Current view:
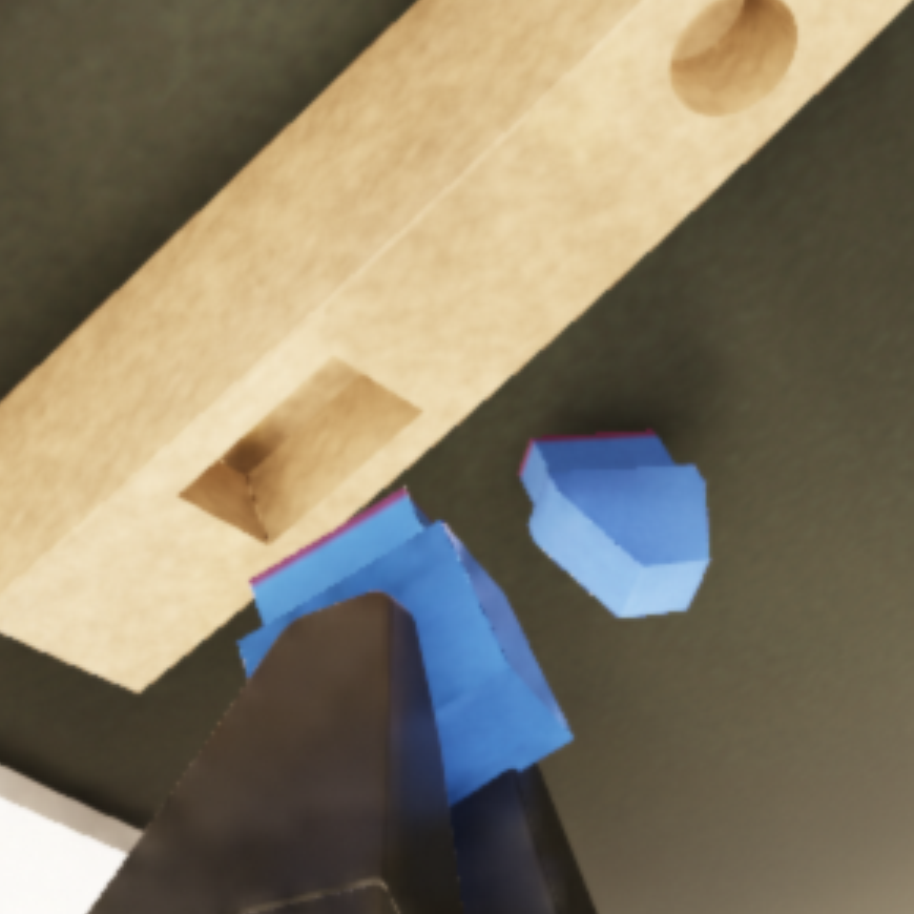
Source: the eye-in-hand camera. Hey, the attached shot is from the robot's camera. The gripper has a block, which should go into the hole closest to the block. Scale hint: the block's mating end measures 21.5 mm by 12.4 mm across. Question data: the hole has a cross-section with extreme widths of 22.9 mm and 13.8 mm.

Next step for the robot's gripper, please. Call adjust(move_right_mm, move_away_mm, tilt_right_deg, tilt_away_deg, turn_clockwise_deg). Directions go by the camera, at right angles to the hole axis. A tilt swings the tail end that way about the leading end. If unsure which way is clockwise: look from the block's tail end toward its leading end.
adjust(-0.7, 2.0, 0, 5, -14)
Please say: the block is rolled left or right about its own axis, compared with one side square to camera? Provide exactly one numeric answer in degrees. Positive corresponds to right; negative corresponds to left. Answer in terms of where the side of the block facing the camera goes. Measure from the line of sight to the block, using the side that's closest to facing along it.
-15
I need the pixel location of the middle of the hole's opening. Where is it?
[300, 454]
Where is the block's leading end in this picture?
[347, 557]
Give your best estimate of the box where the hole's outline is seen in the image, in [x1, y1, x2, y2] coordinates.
[175, 354, 424, 545]
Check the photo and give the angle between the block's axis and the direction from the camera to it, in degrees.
45°
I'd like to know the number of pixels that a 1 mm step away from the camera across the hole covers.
6.8
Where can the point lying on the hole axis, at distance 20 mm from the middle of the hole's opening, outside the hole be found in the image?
[354, 597]
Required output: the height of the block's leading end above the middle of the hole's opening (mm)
17 mm
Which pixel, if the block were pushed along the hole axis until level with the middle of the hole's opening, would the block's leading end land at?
[301, 439]
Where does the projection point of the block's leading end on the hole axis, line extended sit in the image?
[345, 573]
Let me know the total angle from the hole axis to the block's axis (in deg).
5°
